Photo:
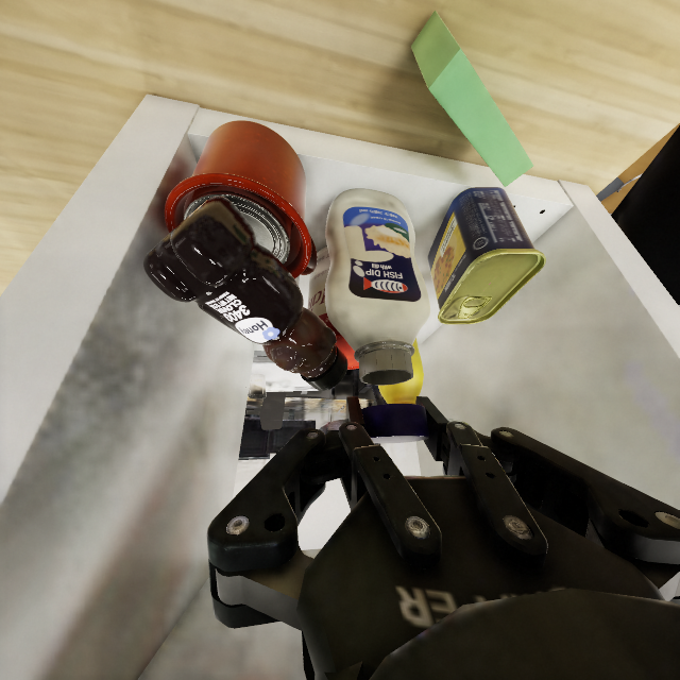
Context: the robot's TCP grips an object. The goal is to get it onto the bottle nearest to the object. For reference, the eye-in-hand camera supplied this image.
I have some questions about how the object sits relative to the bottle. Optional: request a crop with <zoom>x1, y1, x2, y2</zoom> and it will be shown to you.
<zoom>320, 350, 460, 490</zoom>
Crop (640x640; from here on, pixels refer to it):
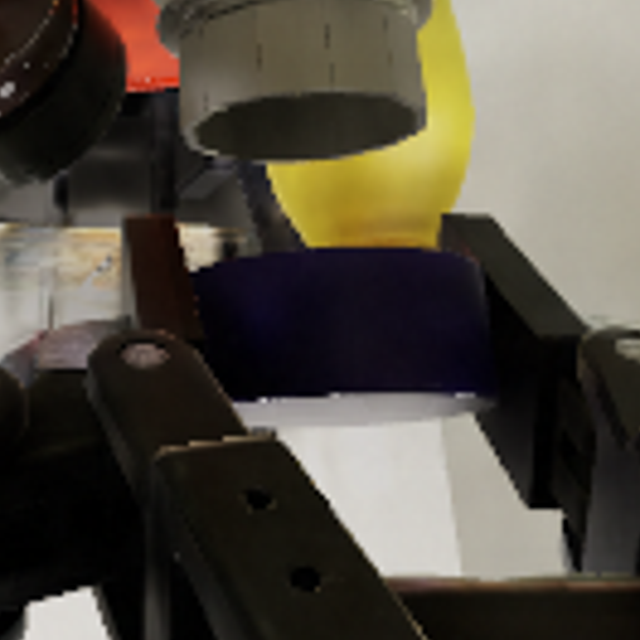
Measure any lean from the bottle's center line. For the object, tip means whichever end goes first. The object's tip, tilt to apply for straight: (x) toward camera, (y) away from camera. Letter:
x
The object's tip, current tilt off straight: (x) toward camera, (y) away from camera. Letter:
y
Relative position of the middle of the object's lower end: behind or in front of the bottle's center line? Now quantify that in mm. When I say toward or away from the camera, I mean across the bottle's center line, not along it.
Unclear from this view: somewhere between 5 mm in front and 6 mm behind. I'd look again from closer, or from another side.
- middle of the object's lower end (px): (321, 278)
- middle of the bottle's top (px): (303, 130)
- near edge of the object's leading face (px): (318, 242)
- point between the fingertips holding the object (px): (302, 275)
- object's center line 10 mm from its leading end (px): (329, 356)
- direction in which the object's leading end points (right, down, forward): [-0.01, -0.89, 0.47]
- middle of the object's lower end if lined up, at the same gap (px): (319, 281)
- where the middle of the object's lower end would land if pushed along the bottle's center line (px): (306, 125)
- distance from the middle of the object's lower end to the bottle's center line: 2 mm
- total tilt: 2°
